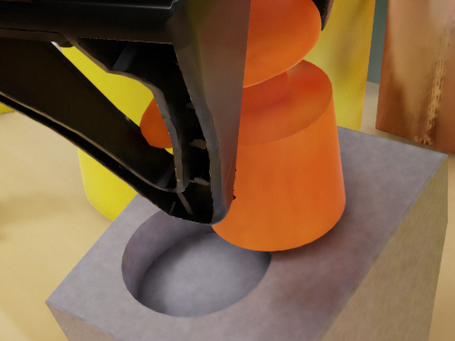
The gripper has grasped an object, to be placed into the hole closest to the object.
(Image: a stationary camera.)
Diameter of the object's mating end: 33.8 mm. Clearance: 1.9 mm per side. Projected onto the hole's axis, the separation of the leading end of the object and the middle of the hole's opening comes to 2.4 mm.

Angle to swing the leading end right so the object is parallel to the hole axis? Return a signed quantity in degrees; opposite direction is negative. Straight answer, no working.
+4
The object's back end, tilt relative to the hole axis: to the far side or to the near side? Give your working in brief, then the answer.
Leading end at (274, 202)
50 mm back along its center line: (251, 18)
If it were straight, that would be at (236, 34)
The difference has a component of 11.6 px to the far side
At about 2.97 px/mm, that's 11.6 / 2.97 = 3.9 mm
Its back end leans asin(3.9 / 50) = 4° that way, so its leading end points to the near side
Final answer: far side
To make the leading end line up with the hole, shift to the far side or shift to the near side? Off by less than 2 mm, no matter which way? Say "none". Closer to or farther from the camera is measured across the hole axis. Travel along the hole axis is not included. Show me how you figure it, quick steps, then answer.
Leading end at (274, 202), hole at (195, 253)
Gap along the axis ≈ 2.4 mm
Pushed straight in, it lands at (276, 208)
Its miss has a component of 20.8 px to the far side
Scale that way ≈ 3.06 px/mm
Offset = 20.8 / 3.06 = 6.8 mm
Final answer: near side
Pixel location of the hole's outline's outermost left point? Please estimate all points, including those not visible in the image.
(121, 274)
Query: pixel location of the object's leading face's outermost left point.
(207, 217)
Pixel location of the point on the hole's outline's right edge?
(270, 232)
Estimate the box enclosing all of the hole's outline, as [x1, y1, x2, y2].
[121, 197, 272, 316]
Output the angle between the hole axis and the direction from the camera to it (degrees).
41°
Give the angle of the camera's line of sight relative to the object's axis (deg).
48°
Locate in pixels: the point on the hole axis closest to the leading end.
(192, 247)
